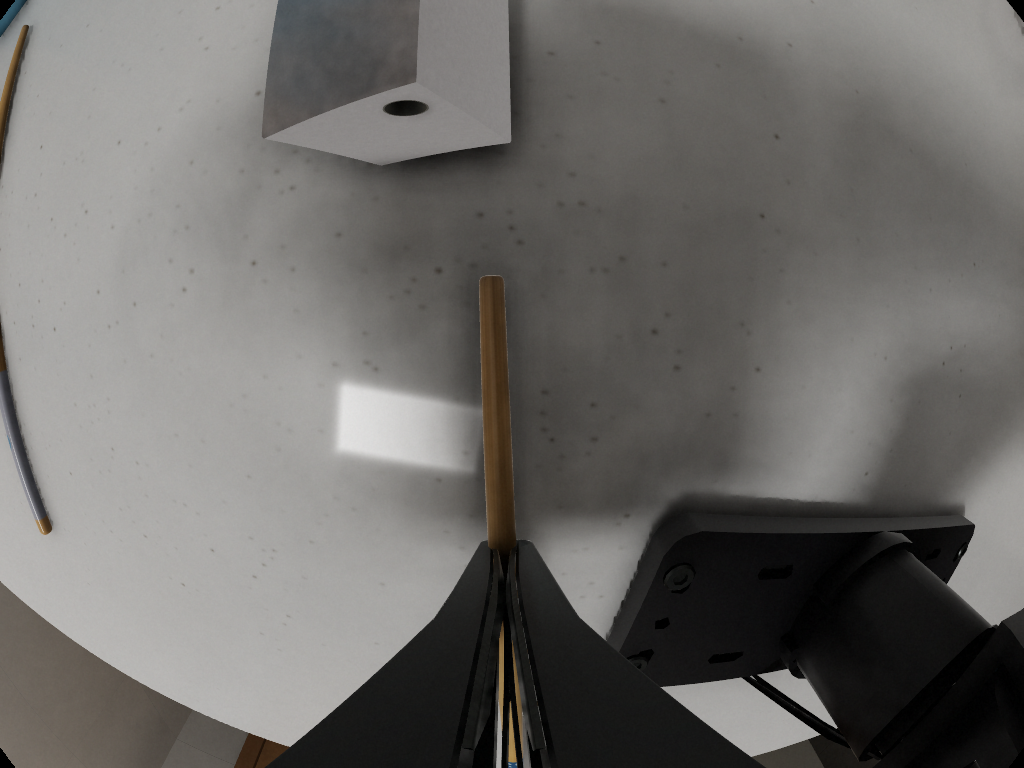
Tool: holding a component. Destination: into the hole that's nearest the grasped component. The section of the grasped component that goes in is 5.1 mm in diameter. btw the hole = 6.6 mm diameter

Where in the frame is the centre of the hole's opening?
(405, 108)
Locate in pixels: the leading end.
(491, 275)
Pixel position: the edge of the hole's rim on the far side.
(407, 115)
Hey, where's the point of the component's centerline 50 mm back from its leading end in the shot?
(501, 526)
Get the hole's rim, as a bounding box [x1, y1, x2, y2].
[384, 100, 426, 115]
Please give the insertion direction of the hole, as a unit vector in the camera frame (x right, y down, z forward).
[-0.02, -0.97, -0.26]
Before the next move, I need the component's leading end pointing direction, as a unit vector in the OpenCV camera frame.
[-0.02, -0.95, -0.30]
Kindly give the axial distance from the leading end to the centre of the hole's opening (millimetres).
27.5 mm
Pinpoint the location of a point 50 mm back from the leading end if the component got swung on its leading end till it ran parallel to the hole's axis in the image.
(499, 532)
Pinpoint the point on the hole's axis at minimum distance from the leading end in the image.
(407, 279)
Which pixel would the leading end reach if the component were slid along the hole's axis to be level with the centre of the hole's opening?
(488, 119)
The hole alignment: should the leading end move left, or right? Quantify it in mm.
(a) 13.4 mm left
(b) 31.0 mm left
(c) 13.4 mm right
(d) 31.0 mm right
a
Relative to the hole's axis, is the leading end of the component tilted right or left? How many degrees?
Left, 1 degree
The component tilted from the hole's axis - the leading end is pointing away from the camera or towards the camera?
Towards
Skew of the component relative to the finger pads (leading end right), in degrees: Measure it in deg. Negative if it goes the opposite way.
0
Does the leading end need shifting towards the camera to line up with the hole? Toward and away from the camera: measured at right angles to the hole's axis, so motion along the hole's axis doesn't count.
Yes
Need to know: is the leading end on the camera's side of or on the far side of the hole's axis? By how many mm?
Far side, 6.4 mm
